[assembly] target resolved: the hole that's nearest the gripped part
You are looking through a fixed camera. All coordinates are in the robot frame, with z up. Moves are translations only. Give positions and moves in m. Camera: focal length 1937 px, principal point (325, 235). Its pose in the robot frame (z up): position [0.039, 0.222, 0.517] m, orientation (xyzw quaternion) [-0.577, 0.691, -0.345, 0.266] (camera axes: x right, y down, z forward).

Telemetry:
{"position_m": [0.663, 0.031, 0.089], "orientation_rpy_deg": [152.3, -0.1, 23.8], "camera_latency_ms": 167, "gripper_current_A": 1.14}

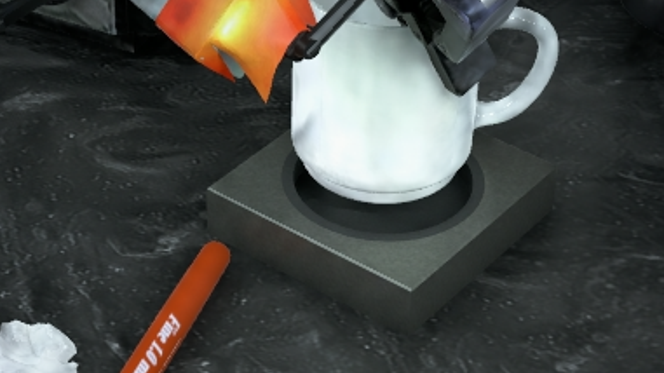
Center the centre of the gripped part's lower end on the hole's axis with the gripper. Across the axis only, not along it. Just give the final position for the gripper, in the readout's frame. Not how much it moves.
[0.653, 0.032, 0.089]

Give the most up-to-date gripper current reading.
1.14 A
